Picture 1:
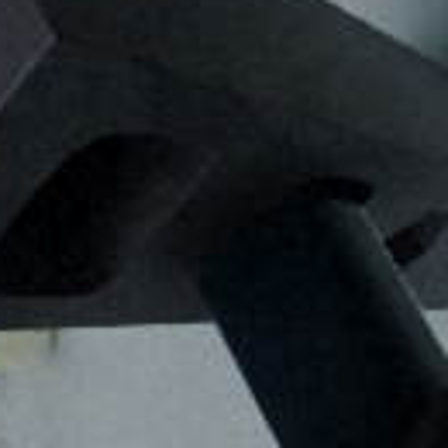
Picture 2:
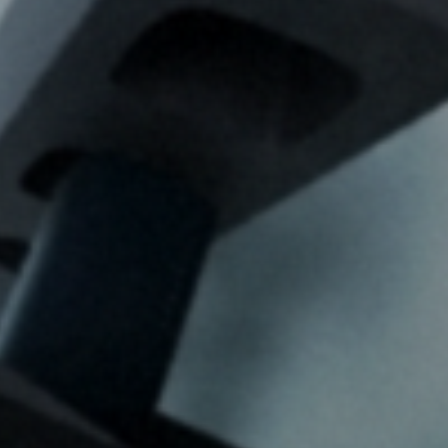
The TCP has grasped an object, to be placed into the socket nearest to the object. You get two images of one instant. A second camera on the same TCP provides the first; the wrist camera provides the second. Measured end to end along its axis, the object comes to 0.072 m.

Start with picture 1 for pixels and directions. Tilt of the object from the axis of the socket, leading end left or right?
right
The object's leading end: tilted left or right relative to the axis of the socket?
right
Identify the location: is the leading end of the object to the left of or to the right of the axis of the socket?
left
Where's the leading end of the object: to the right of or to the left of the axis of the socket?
left
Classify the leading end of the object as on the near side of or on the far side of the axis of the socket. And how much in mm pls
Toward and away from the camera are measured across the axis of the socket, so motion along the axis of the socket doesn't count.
9.2 mm to the near side
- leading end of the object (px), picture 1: (275, 244)
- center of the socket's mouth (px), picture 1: (288, 239)
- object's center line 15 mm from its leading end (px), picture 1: (329, 343)
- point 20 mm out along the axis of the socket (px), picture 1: (371, 351)
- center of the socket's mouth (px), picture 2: (109, 192)
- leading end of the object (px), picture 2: (140, 197)
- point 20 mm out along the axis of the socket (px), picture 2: (78, 319)
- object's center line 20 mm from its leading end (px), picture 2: (93, 324)
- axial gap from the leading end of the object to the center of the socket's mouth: 3.2 mm
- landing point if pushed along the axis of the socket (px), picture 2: (145, 177)
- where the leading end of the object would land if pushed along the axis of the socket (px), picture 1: (262, 226)
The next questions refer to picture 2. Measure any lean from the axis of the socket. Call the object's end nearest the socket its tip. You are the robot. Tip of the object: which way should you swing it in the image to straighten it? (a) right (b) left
b
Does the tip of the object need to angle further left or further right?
Further left
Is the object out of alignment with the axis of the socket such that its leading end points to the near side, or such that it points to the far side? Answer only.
far side
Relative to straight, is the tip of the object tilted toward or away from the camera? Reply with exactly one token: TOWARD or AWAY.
AWAY
